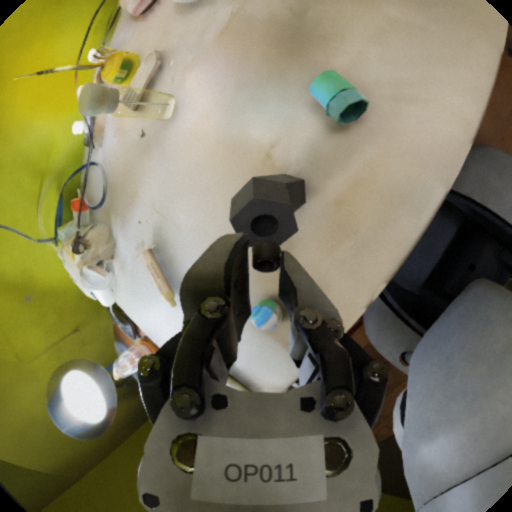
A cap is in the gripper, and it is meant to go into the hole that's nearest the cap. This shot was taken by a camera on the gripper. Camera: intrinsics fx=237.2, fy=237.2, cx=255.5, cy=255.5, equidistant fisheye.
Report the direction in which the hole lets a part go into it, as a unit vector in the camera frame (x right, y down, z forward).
[-0.03, -0.71, 0.70]
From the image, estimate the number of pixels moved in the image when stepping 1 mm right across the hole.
1.7
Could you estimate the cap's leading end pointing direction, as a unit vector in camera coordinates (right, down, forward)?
[0.05, -0.80, 0.60]
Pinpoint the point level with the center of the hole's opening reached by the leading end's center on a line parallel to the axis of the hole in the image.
[264, 232]
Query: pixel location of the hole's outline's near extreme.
[263, 214]
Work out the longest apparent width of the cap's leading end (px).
29
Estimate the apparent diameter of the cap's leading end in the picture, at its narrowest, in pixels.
18
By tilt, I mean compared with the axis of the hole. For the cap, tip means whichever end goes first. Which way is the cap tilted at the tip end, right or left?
Right
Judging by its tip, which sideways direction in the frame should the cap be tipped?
Left
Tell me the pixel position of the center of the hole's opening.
[264, 226]
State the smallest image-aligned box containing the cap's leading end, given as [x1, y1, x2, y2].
[251, 239, 280, 258]
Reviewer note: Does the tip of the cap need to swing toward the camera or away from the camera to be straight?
The tip needs to swing 7° away from the camera.
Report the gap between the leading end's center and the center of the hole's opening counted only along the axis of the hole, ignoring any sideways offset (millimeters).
14.8
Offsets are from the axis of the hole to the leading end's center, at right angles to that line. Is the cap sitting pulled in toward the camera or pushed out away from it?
Pushed out away from the camera, 5.0 mm.
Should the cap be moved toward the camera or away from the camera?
toward the camera
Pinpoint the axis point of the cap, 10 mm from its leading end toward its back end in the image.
[265, 263]
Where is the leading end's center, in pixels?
[266, 249]
